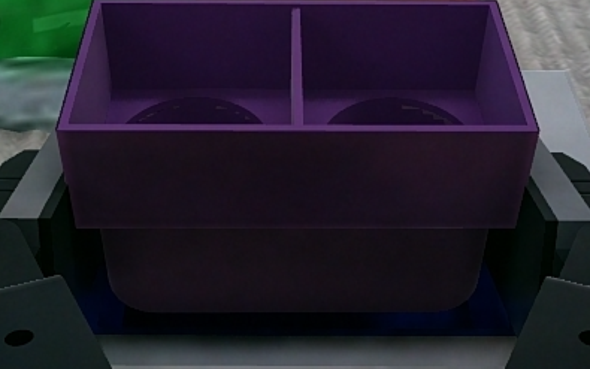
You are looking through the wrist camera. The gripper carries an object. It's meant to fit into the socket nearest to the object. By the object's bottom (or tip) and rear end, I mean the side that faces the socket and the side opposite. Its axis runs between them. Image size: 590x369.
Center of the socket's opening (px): (302, 246)
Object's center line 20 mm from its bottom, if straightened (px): (297, 158)
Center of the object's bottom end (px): (293, 245)
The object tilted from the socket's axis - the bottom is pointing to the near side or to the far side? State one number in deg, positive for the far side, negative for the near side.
0
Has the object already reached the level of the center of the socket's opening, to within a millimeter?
Yes
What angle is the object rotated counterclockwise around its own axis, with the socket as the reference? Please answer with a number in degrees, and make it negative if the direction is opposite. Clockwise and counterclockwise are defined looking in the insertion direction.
0
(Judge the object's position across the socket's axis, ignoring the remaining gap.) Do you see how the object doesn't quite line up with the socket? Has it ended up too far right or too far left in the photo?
It's ended up too far left.
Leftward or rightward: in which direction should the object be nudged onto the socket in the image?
Rightward
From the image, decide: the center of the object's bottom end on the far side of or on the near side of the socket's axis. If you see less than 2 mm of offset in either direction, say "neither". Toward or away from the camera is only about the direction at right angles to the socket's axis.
neither
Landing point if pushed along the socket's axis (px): (293, 248)
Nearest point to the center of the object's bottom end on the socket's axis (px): (303, 243)
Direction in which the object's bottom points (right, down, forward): [-0.02, 0.79, 0.61]
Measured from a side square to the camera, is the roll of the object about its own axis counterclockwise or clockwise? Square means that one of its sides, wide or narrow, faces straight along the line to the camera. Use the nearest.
Counterclockwise
